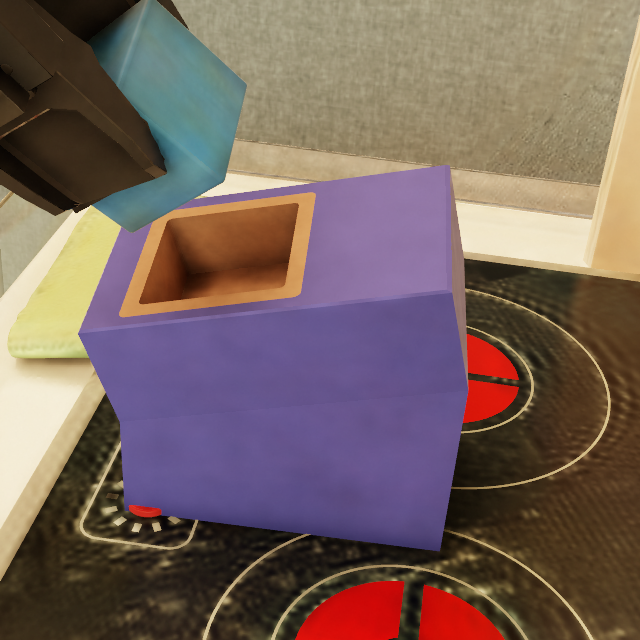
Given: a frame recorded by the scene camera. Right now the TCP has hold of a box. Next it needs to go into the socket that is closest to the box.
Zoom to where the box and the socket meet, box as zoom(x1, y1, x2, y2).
zoom(40, 30, 360, 350)
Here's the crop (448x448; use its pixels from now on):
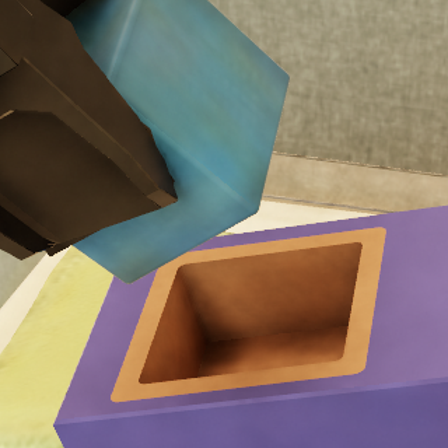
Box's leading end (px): (210, 181)
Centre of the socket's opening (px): (255, 310)
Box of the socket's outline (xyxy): [136, 240, 364, 384]
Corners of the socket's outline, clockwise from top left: (178, 265), (364, 240), (342, 361), (136, 384)
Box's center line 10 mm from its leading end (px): (163, 142)
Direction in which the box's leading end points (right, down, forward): [0.65, 0.50, 0.57]
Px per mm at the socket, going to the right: 6.0
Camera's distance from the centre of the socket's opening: 24.2 cm
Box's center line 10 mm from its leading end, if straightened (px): (191, 125)
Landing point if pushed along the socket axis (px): (254, 311)

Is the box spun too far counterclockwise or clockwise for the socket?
Clockwise

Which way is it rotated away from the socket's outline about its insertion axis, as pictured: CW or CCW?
CW

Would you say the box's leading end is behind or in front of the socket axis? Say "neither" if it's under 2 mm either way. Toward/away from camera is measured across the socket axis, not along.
neither

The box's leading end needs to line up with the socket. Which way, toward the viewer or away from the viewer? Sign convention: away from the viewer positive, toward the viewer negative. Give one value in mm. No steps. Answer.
1

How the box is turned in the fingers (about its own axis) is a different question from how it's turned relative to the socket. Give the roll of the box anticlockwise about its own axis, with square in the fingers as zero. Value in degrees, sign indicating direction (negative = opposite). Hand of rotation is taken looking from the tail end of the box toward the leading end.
-8

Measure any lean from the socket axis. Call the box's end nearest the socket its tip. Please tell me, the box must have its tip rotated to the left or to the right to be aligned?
To the left.
